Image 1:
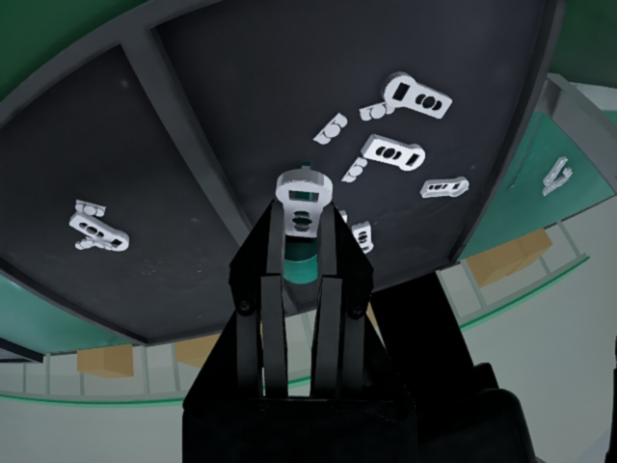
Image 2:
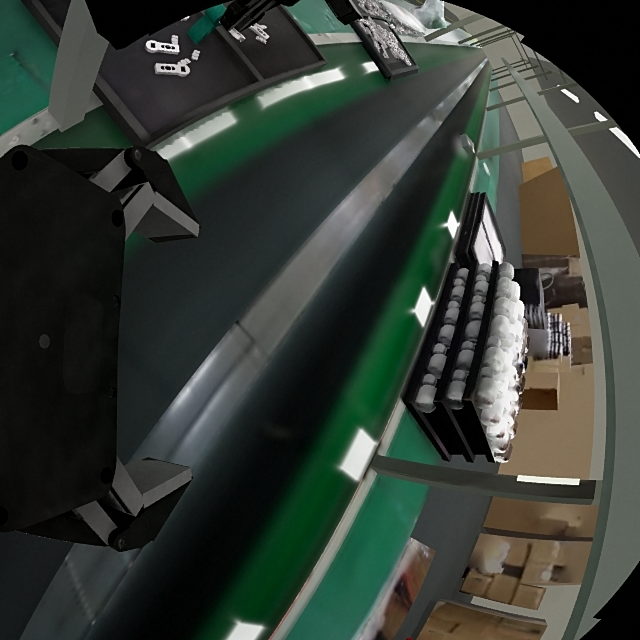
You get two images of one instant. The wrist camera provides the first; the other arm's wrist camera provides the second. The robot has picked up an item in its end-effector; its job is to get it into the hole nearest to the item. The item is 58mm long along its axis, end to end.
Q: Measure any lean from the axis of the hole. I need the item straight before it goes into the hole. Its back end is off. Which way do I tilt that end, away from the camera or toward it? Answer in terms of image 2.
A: Away from the camera.

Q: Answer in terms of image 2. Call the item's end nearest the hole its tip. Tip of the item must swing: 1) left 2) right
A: 2

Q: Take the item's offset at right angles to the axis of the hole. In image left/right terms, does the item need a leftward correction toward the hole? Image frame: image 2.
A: No

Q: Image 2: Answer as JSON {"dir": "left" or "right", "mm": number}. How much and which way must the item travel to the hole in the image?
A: {"dir": "right", "mm": 2.5}

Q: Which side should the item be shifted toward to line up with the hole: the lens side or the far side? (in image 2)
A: the far side

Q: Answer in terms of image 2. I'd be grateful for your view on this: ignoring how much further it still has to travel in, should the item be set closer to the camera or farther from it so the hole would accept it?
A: farther

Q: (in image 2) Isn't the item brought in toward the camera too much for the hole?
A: Yes
